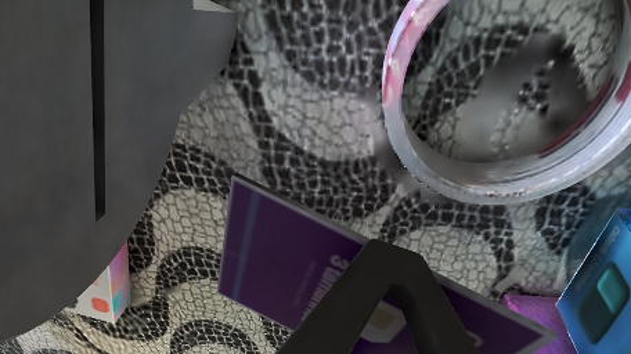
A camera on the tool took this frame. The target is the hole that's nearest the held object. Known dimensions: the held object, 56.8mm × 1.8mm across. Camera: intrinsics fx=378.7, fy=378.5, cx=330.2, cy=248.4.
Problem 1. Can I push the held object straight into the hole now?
No. Swing the held object's back end 7° toward the top of the picture and 10° further from the camera, pivoting on its leading end. Turn it 10° clockwise, as seen from its back end. Shift the held object 19 mm toward the top of the picture and 27 mm nearer to the camera. Then push it straight in.
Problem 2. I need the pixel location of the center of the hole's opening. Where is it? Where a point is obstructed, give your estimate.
(98, 118)
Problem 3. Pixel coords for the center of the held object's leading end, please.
(224, 242)
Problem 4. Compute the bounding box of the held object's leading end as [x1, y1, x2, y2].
[216, 172, 235, 292]
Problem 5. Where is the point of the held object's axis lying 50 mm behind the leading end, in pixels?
(368, 315)
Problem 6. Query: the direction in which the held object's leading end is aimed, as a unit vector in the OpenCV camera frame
[-0.89, -0.45, 0.02]
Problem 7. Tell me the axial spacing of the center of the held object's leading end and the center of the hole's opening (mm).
32 mm
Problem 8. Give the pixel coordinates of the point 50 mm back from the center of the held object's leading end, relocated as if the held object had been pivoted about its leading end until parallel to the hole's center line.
(371, 294)
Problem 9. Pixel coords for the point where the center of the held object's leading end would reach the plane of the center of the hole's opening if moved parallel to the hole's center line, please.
(119, 205)
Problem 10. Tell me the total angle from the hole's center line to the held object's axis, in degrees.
12°
